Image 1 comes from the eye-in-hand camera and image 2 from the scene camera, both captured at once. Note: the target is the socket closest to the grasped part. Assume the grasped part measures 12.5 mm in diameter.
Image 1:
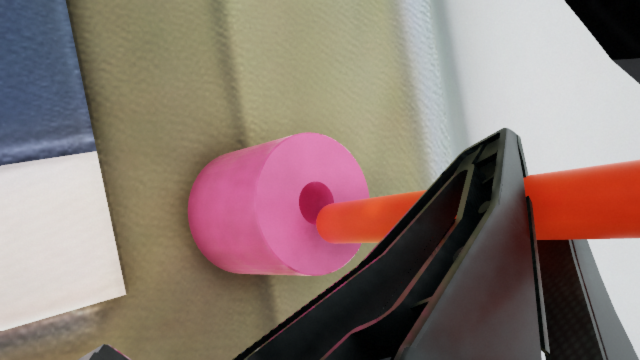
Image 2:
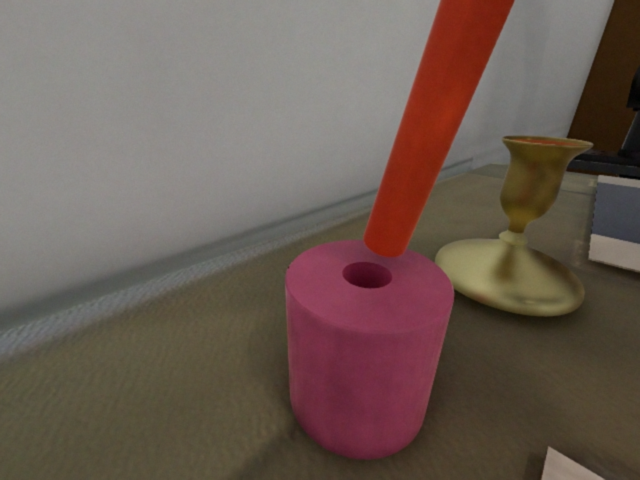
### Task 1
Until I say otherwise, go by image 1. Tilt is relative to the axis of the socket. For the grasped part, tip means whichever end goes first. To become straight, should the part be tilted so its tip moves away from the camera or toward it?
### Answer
It should be tilted so its tip moves toward the camera.
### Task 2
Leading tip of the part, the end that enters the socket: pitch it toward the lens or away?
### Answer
Toward the lens
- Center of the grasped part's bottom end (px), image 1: [333, 223]
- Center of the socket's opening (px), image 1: [316, 203]
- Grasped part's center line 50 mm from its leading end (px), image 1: [415, 216]
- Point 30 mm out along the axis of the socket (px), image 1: [379, 195]
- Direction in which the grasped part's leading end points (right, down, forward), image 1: [-0.38, 0.09, 0.92]
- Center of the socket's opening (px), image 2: [367, 274]
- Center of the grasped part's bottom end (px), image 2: [383, 244]
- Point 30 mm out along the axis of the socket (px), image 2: [377, 168]
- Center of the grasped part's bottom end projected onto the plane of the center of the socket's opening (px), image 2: [380, 265]
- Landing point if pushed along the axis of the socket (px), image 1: [320, 224]
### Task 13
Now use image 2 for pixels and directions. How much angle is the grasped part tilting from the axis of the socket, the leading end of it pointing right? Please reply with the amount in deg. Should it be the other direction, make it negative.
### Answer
-11
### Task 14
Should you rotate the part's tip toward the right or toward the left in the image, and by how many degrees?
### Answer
Toward the right, 11°
